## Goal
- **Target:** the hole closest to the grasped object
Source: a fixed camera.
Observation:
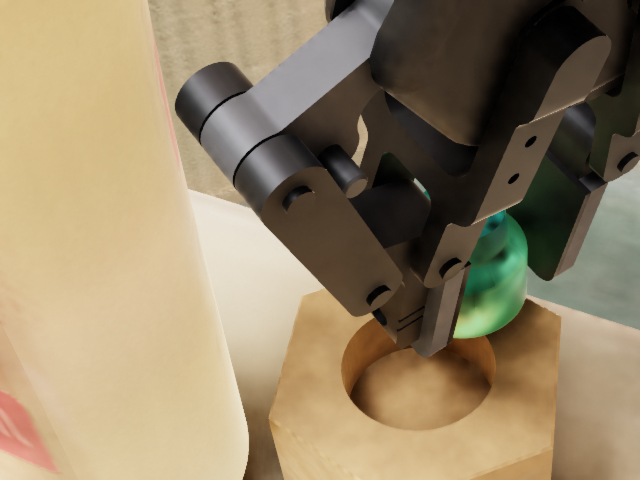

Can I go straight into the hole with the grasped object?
Not yet. Move the grasped object 11.4 mm left and 20.2 mm to the near side. Then slide it straight in.
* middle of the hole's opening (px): (417, 365)
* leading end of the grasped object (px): (461, 289)
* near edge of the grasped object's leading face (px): (465, 340)
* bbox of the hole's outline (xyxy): [341, 305, 495, 430]
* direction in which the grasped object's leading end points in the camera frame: [0.10, 0.68, 0.72]
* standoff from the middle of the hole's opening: 2.8 mm
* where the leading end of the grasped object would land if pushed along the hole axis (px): (461, 297)
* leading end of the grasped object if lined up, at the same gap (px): (417, 358)
